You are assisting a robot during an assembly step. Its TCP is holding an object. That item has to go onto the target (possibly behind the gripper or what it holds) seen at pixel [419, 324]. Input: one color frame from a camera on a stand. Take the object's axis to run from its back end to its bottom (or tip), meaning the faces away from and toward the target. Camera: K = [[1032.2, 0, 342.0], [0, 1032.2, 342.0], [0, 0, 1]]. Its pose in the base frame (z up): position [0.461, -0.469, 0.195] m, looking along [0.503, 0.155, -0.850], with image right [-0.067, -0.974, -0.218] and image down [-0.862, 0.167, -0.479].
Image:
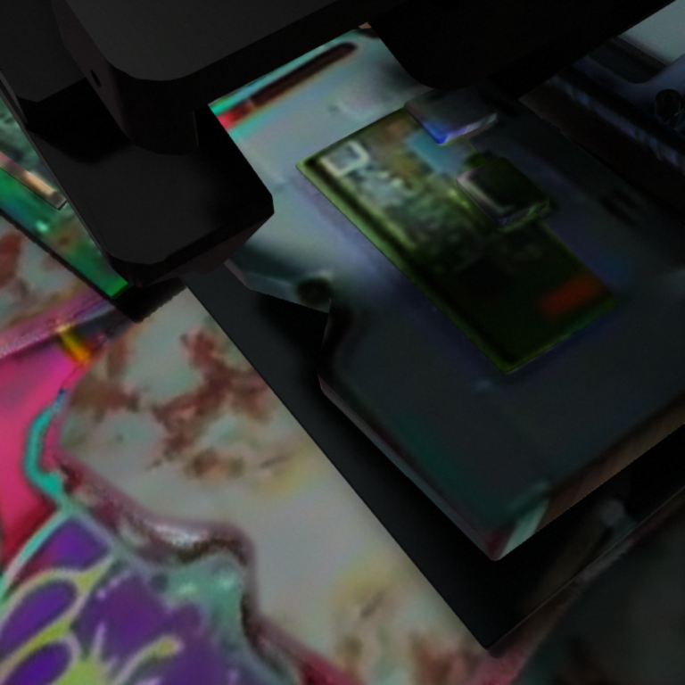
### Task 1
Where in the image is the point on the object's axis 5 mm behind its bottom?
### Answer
[422, 225]
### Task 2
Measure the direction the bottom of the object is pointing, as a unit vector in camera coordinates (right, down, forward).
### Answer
[0.16, 0.57, 0.81]
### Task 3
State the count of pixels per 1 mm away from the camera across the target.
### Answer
4.0
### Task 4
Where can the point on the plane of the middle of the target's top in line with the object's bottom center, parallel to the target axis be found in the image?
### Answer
[446, 323]
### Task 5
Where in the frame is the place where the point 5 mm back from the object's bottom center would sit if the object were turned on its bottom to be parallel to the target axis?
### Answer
[421, 228]
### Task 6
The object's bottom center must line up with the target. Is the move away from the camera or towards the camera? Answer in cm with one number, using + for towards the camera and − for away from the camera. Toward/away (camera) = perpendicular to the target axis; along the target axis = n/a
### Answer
-0.17
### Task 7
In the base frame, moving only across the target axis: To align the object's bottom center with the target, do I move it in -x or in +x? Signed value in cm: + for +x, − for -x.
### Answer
0.10
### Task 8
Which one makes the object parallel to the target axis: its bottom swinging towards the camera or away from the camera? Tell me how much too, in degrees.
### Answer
away, 5.1 degrees
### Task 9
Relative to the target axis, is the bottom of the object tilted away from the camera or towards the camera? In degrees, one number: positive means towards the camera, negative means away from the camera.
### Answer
5.1
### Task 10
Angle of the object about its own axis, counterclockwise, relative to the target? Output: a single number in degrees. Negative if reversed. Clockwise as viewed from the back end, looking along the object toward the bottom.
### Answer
-1.2
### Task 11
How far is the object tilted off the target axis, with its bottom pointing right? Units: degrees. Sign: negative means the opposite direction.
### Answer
-4.1
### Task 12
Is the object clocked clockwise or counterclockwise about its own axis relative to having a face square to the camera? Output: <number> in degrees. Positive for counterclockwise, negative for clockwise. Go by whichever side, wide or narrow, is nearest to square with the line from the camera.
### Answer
30.0
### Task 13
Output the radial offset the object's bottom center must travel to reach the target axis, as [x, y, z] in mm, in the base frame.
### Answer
[1.0, 5.9, 0.0]
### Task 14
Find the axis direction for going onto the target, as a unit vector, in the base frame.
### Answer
[0.00, 0.00, -1.00]
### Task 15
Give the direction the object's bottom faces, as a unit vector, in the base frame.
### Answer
[-0.10, 0.06, -0.99]
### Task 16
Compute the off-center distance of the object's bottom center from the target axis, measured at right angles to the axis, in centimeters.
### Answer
0.59 cm
